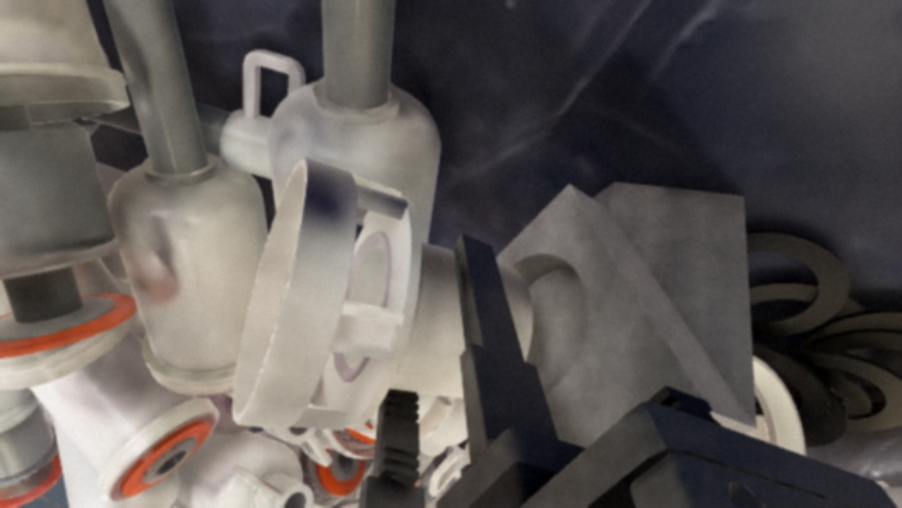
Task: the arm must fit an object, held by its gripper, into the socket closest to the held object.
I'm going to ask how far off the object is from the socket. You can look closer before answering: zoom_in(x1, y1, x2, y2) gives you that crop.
zoom_in(200, 30, 670, 500)
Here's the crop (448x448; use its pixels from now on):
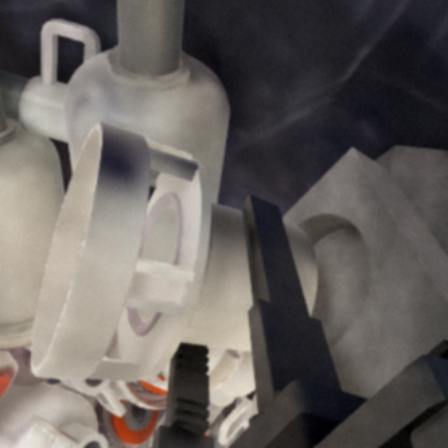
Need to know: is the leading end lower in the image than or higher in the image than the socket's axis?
Lower
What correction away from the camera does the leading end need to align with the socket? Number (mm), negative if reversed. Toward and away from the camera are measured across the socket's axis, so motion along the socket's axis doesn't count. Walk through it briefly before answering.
Leading end at [278, 287], socket at [309, 281]
Gap along the axis ≈ 6.7 mm
Pushed straight in, it lands at [290, 292]
Its miss has a component of 14.2 px away from the camera
Scale that way ≈ 1.66 px/mm
Offset = 14.2 / 1.66 = 8.6 mm
=> -8.6
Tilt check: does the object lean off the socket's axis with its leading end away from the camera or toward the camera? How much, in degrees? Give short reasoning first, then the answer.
Leading end at [278, 287]
50 mm back along its center line: [162, 263]
If it were straight, that would be at [173, 249]
The difference has a component of 7.0 px away from the camera
At about 1.22 px/mm, that's 7.0 / 1.22 = 5.7 mm
Its back end leans asin(5.7 / 50) = 7° that way, so its leading end points toward the camera
=> 7° toward
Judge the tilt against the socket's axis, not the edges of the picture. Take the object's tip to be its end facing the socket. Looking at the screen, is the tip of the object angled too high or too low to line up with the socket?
Too high
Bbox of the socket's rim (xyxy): [261, 213, 368, 356]
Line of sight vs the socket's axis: 48°
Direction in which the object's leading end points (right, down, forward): [0.87, 0.24, 0.43]
